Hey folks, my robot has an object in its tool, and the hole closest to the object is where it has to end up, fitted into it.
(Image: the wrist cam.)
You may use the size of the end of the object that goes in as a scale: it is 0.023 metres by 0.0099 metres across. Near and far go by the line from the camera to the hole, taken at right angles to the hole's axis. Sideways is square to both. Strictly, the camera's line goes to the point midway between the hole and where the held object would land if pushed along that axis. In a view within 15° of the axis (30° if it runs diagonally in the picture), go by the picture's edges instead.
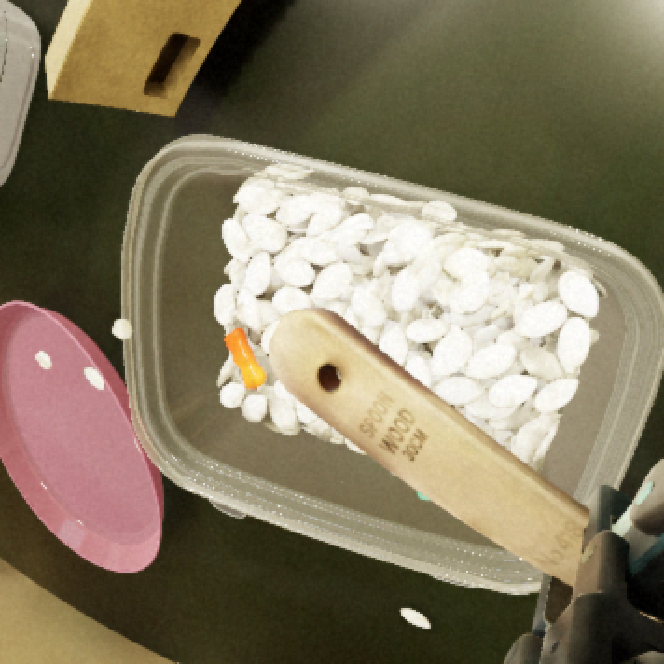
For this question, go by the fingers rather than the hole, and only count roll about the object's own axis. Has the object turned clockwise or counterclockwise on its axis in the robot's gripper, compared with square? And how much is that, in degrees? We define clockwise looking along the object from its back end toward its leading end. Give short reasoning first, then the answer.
Across its leading end, its midline runs from (273, 345) to (291, 307)
Square in the fingers, that would run from (272, 345) to (291, 307)
So it's rolled about 2° counterclockwise
=> counterclockwise, 2°

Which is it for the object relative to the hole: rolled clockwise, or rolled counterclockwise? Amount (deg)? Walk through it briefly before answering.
Across its leading end, its midline runs from (273, 345) to (291, 307)
Matched to the hole, that would run from (275, 344) to (289, 308)
So it's rolled about 9° clockwise
=> clockwise, 9°

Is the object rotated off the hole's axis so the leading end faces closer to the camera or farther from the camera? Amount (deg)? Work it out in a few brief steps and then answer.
If it were straight, the object would be seen about 63° from end-on
It's seen about 64° from end-on
Its back end leans 64 - 63 = 1° farther from the camera, so its leading end points closer to the camera
=> closer, 1°

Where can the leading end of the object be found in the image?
(282, 326)

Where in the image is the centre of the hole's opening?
(170, 66)

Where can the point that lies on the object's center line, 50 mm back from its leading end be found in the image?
(429, 447)

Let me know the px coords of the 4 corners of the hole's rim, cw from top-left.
(172, 30), (202, 39), (169, 99), (139, 94)

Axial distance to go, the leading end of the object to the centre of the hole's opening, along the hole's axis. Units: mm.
125.3 mm

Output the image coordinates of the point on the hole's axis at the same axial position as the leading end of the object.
(303, 315)

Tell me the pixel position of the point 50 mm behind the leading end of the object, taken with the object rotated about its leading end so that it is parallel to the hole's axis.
(392, 485)

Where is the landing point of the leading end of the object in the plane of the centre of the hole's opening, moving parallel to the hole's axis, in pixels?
(154, 71)
